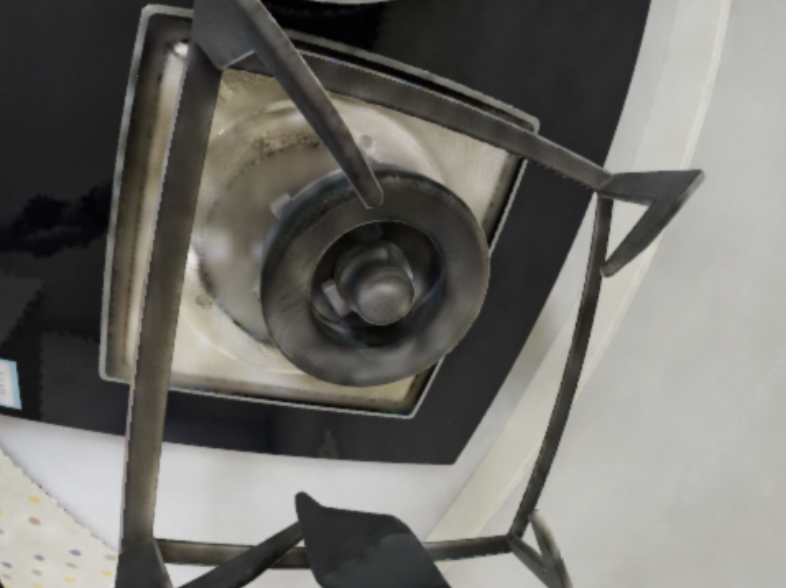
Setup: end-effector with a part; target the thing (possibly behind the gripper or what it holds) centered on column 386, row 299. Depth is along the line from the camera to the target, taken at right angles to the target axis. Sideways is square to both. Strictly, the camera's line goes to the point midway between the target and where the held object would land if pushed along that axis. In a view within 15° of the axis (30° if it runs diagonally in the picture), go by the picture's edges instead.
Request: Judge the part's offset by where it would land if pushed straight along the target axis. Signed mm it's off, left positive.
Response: 3.2 mm
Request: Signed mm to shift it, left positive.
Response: -3.2 mm
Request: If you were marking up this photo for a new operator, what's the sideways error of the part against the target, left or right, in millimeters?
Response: Left, 3.2 mm
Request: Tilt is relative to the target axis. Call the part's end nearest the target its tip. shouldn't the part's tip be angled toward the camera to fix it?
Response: yes
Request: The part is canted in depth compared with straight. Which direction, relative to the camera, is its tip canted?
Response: Away from the camera
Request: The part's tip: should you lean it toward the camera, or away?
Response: toward
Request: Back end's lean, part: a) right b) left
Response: a
